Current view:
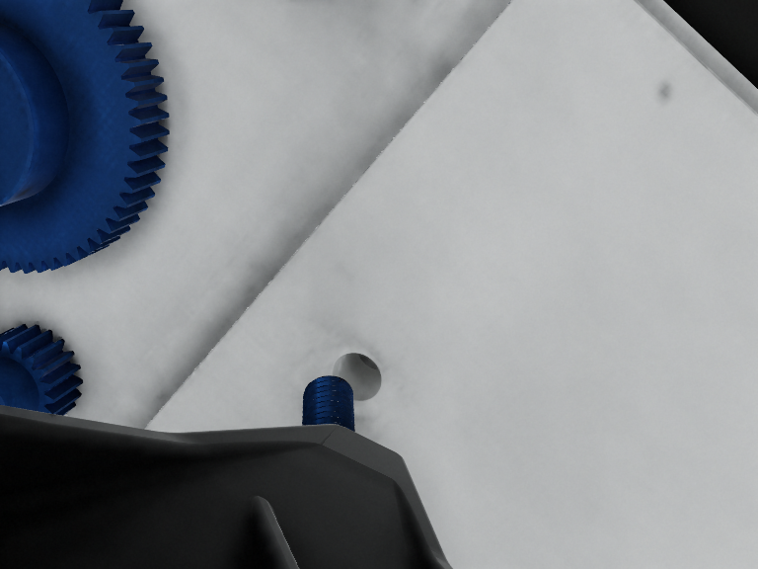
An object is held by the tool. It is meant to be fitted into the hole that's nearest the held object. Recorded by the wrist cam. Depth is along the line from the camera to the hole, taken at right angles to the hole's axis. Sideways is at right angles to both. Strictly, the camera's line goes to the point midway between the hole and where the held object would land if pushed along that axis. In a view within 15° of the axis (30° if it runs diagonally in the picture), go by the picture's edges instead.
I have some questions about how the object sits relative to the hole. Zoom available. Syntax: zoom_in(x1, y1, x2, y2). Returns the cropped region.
zoom_in(250, 290, 400, 440)
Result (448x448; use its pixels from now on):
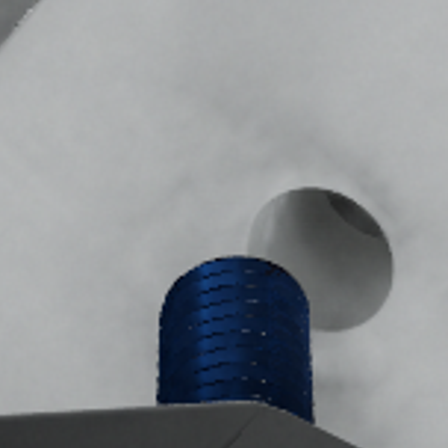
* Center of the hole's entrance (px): (318, 261)
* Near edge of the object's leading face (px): (275, 259)
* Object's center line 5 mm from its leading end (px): (234, 369)
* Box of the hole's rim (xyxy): [247, 190, 391, 330]
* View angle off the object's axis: 37°
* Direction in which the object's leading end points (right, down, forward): [-0.05, -0.50, 0.86]
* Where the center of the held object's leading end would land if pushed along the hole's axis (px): (299, 232)
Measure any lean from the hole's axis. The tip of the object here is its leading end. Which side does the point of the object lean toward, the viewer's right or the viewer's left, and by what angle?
The viewer's left, 23°
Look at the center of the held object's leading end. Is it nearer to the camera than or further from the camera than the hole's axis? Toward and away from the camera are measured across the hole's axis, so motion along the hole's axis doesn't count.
Nearer
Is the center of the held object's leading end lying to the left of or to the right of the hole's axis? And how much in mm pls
Left, 1.9 mm
